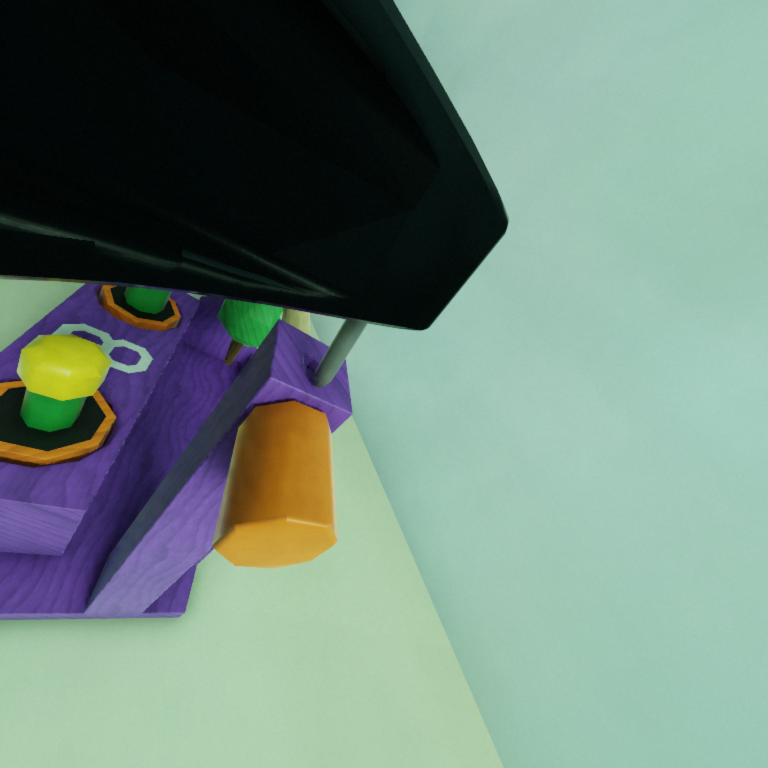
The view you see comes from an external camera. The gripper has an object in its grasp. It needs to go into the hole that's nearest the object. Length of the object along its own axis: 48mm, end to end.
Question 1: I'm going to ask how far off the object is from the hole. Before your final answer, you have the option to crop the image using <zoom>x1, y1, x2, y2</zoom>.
<zoom>260, 290, 400, 430</zoom>
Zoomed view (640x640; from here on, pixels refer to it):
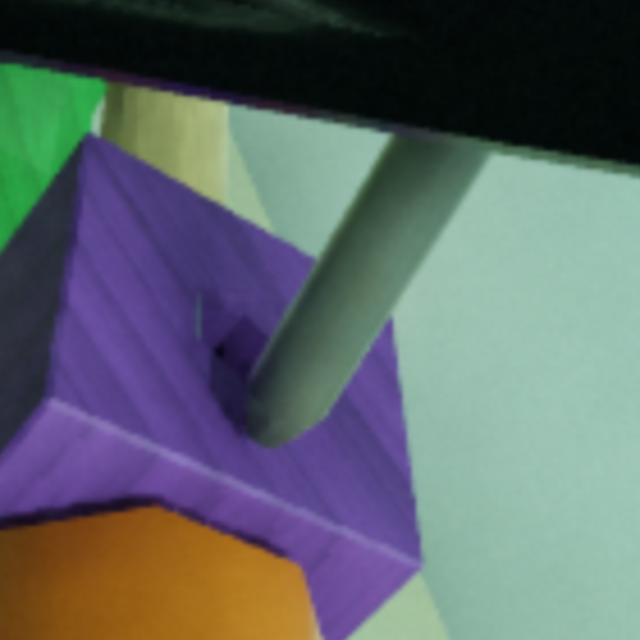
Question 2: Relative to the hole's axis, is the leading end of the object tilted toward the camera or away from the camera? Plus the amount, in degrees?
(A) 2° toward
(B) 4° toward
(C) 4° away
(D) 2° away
C
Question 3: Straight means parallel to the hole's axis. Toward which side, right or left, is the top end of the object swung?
left
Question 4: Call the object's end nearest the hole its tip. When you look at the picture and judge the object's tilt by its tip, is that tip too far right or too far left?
The tip is too far right.
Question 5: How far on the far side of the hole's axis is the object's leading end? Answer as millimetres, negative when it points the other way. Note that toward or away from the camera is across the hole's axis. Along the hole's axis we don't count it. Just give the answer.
-7.6
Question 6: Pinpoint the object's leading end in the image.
(262,436)
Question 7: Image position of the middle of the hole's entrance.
(252,339)
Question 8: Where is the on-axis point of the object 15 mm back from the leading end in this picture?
(398,214)
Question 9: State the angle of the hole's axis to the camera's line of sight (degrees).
59°
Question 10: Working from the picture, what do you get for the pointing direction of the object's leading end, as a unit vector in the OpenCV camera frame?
[-0.53, 0.68, 0.50]
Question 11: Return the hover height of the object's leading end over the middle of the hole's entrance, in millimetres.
0.6 mm
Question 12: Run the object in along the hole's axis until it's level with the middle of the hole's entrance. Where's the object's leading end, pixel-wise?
(255,443)
